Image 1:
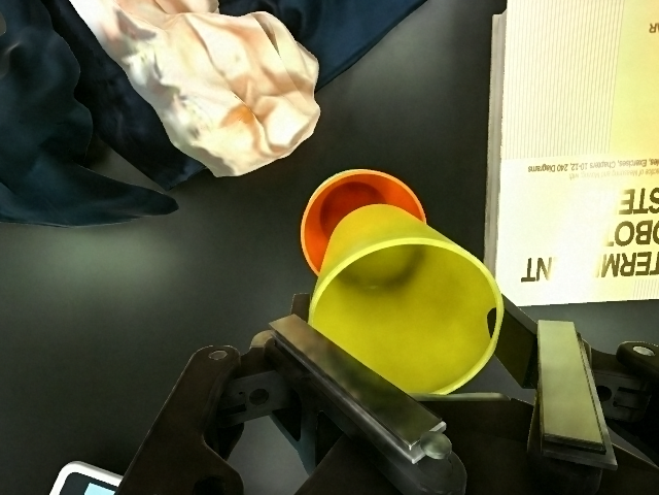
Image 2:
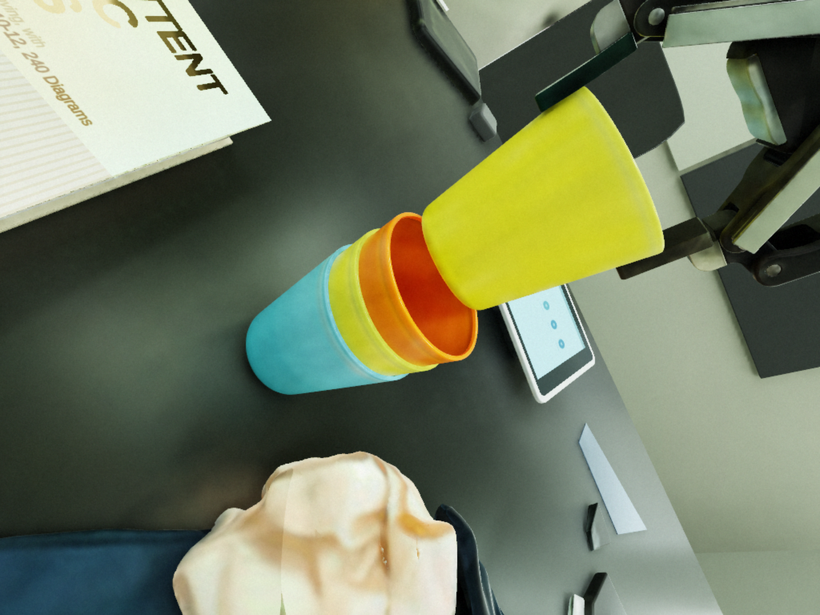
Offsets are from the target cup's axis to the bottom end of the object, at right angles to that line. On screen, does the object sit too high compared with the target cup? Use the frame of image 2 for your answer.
Yes

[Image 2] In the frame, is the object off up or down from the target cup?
up

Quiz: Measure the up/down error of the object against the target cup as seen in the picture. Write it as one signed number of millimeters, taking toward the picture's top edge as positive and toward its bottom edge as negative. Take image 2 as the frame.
+8.0 mm

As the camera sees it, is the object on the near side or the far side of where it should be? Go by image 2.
the far side

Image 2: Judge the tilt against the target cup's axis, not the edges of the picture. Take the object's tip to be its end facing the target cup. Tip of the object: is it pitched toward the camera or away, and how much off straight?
Toward, 9°

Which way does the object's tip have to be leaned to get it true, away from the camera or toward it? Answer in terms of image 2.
Away

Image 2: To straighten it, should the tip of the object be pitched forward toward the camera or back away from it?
The tip should be pitched back away from the camera.

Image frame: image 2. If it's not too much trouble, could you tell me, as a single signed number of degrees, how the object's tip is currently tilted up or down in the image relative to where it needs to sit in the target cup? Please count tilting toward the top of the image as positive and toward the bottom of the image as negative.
-4°

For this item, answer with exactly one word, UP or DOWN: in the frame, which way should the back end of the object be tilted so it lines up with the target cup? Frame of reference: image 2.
DOWN
